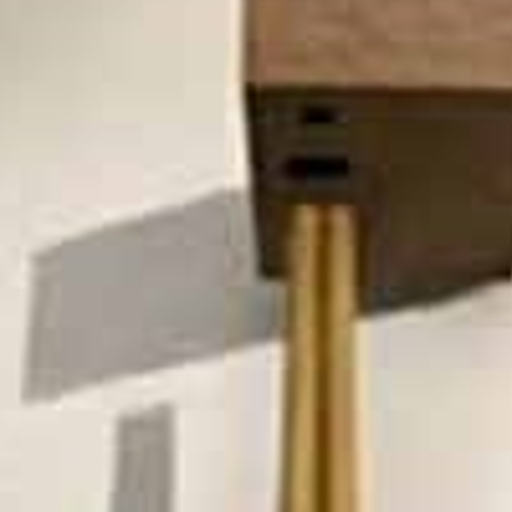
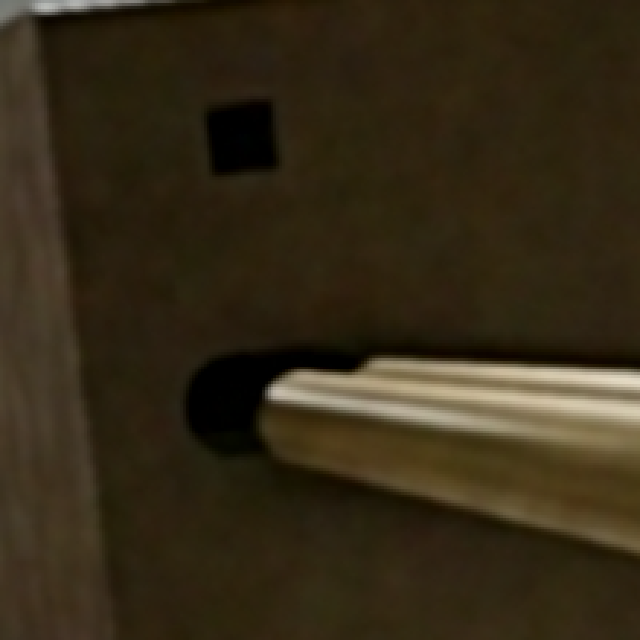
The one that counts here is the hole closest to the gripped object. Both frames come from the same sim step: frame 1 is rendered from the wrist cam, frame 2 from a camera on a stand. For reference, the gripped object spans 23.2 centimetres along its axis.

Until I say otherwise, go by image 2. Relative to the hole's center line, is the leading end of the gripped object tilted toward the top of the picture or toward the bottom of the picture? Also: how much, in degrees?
up, 1°

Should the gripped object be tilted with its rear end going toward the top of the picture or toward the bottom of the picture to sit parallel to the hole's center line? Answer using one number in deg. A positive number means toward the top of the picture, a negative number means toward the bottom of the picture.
1

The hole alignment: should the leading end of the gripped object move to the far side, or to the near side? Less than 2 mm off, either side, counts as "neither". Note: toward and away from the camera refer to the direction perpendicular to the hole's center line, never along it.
neither
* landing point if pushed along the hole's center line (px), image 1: (321, 169)
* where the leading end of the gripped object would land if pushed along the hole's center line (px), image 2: (287, 406)
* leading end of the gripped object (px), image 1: (321, 211)
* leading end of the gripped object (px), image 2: (337, 410)
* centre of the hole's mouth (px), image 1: (317, 167)
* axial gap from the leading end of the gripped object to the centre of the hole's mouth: 8.5 mm
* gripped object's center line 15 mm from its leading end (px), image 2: (440, 425)

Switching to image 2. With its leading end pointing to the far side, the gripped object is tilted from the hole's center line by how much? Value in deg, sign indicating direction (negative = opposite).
0
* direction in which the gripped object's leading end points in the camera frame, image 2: [-0.30, 0.02, 0.95]
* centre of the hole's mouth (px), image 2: (276, 399)
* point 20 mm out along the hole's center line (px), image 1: (316, 269)
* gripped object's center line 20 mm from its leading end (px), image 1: (320, 318)

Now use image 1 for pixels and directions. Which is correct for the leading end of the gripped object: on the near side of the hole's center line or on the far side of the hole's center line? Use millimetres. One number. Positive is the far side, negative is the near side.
0.6

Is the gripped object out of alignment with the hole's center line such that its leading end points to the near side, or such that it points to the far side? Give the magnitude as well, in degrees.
near side, 1°

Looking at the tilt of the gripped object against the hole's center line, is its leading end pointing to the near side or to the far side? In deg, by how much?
near side, 1°
